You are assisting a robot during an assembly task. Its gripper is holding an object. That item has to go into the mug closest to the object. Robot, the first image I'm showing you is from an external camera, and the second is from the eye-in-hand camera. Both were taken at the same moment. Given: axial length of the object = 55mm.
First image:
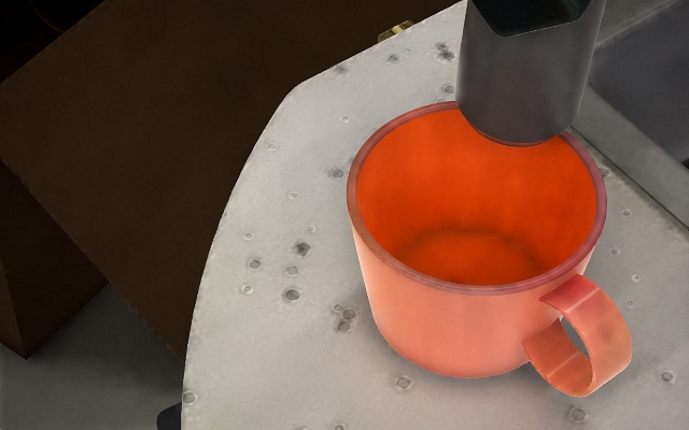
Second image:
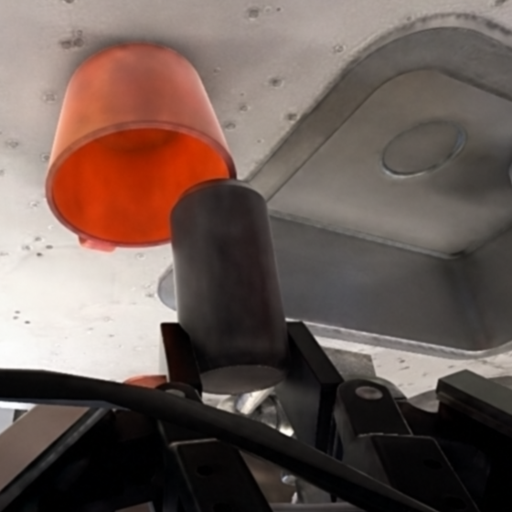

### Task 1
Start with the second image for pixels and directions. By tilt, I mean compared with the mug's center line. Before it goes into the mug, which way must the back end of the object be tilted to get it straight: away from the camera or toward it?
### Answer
The back end must be tilted 4° toward the camera.
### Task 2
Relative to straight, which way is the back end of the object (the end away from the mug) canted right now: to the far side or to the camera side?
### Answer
Far side
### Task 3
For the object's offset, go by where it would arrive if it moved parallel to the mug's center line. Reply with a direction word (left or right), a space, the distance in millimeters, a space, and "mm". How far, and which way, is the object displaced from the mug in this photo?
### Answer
right 22 mm
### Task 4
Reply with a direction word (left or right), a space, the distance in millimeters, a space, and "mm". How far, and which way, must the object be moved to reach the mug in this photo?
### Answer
left 22 mm
